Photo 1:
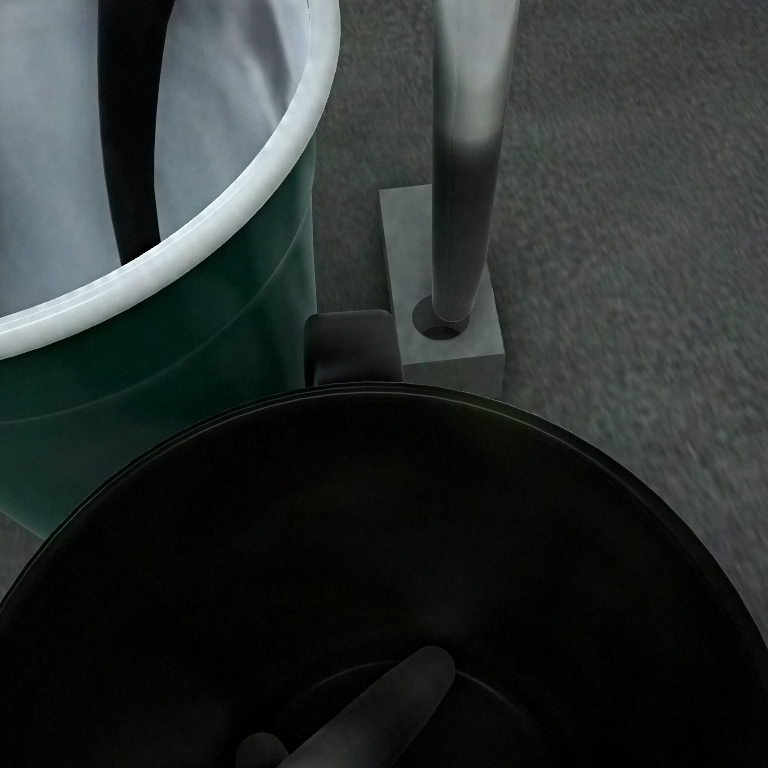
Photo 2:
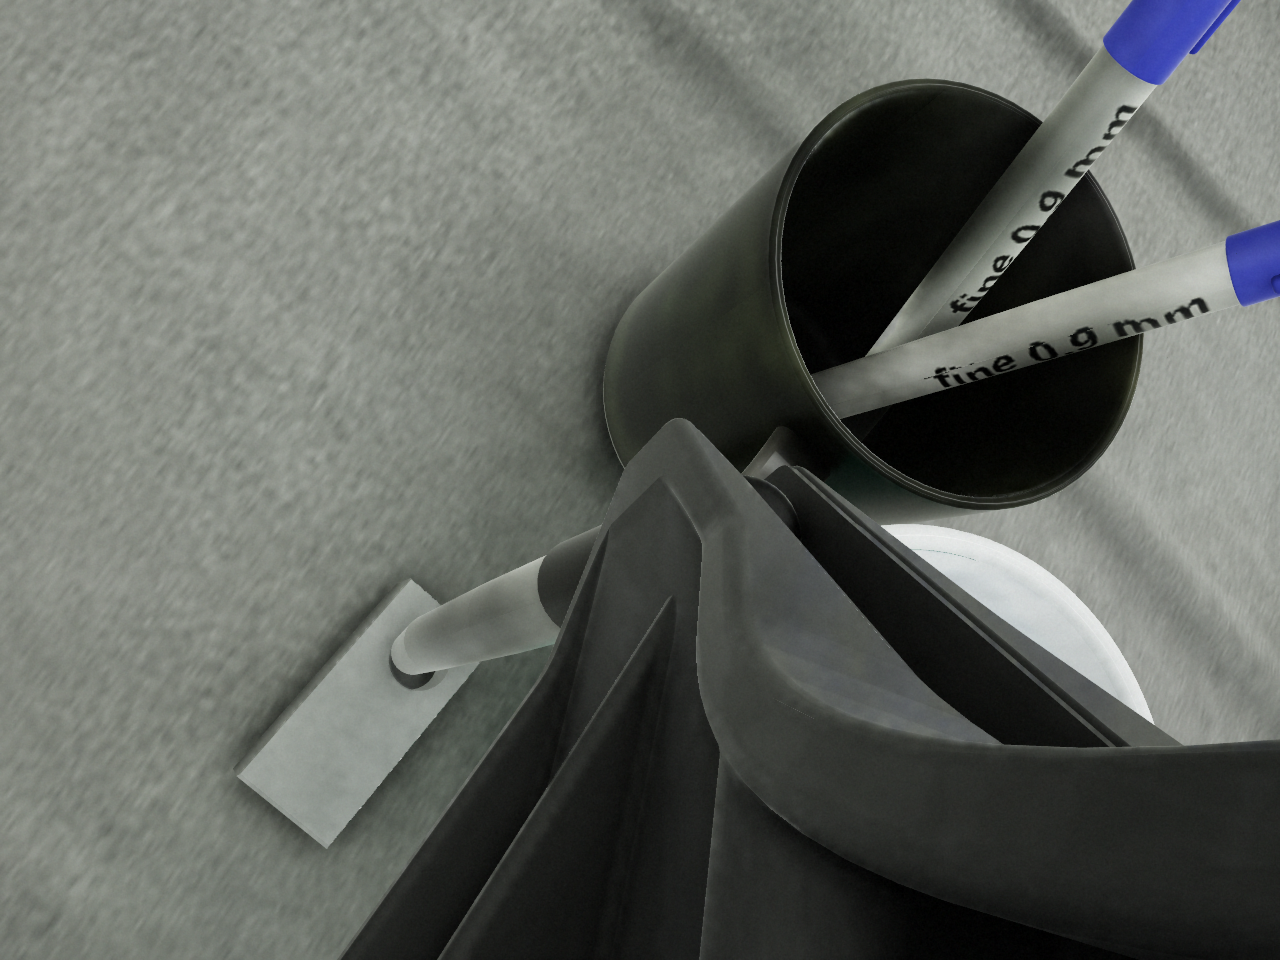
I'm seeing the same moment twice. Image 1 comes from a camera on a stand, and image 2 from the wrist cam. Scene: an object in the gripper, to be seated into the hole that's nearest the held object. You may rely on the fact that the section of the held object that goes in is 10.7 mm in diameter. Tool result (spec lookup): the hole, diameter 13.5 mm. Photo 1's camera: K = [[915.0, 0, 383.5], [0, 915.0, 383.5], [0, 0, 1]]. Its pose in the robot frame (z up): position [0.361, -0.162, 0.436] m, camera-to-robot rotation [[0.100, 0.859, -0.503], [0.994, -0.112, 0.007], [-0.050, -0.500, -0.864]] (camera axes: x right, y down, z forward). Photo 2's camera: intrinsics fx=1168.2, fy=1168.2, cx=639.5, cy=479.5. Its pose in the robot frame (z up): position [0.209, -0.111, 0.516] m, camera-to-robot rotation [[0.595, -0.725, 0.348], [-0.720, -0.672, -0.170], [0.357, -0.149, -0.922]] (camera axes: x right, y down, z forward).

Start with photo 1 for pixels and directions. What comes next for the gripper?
Tilt the object's rear end 3° left and 6° to the far side, pivoting on its leading end. Move the object 2.5 mm left. Then guide it straight in.
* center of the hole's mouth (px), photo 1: (441, 316)
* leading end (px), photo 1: (452, 307)
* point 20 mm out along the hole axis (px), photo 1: (441, 264)
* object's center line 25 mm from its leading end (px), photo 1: (459, 248)
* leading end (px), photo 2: (411, 653)
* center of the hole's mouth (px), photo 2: (419, 659)
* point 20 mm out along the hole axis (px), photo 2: (437, 659)
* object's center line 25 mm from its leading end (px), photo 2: (439, 638)
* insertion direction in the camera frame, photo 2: [-0.36, 0.15, 0.92]
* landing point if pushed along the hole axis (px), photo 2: (408, 653)
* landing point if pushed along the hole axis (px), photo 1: (451, 313)
